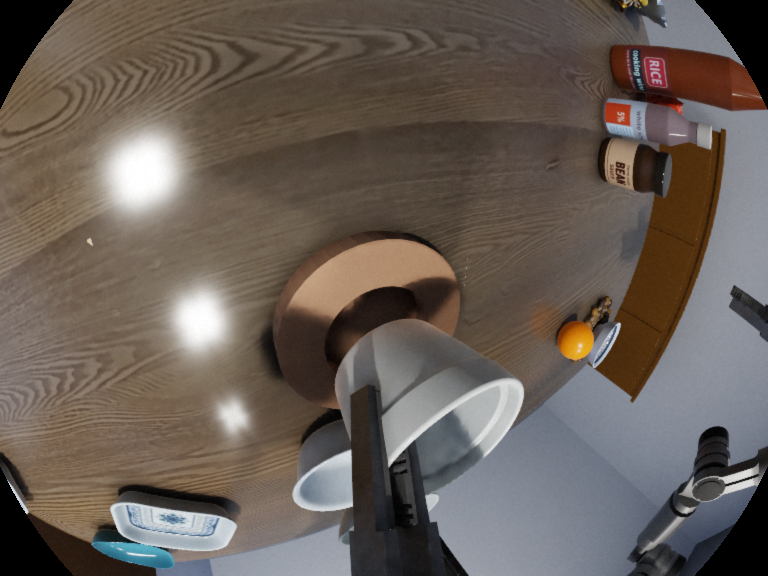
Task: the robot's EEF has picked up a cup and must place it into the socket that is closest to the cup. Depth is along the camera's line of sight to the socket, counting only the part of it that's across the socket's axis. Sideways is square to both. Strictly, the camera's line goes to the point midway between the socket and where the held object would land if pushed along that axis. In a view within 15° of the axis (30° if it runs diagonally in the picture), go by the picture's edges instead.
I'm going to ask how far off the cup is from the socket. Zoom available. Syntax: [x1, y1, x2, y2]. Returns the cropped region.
[280, 250, 520, 490]
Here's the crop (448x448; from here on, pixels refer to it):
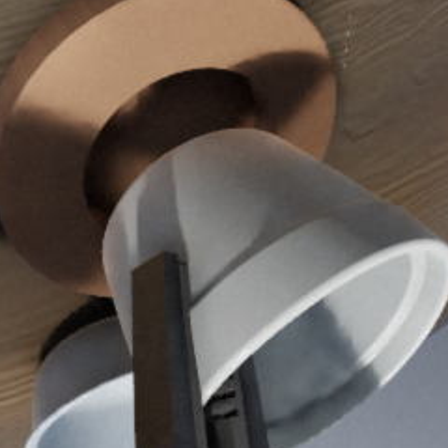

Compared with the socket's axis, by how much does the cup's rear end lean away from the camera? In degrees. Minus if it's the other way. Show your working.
If it were straight, the cup would be seen about 50° from end-on
It's seen about 50° from end-on
Its rear end leans 50 - 50 = 0°
So: 0

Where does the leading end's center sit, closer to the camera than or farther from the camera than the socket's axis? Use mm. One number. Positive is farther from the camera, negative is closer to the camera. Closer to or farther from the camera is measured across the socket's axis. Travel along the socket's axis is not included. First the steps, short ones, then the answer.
Leading end at (205, 221), socket at (186, 165)
Gap along the axis ≈ 29.9 mm
Pushed straight in, it lands at (167, 169)
Its miss has a component of 7.6 px closer to the camera
Scale that way ≈ 2.01 px/mm
Offset = 7.6 / 2.01 = 3.8 mm
So: -3.8

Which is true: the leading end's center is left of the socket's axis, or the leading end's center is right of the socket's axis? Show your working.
Leading end at (205, 221), socket at (186, 165)
Gap along the axis ≈ 29.9 mm
Pushed straight in, it lands at (167, 169)
Its miss has a component of 17.6 px left
Scale that way ≈ 2.78 px/mm
Offset = 17.6 / 2.78 = 6.3 mm
So: left

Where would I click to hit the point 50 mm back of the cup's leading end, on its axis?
(296, 333)

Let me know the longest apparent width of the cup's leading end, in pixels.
218 px

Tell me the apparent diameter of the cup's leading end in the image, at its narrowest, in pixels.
142 px

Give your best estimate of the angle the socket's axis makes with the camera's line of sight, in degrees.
44°

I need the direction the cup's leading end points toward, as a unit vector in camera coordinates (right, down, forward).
[-0.46, -0.41, 0.79]

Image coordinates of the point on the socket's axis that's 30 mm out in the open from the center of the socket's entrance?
(226, 215)
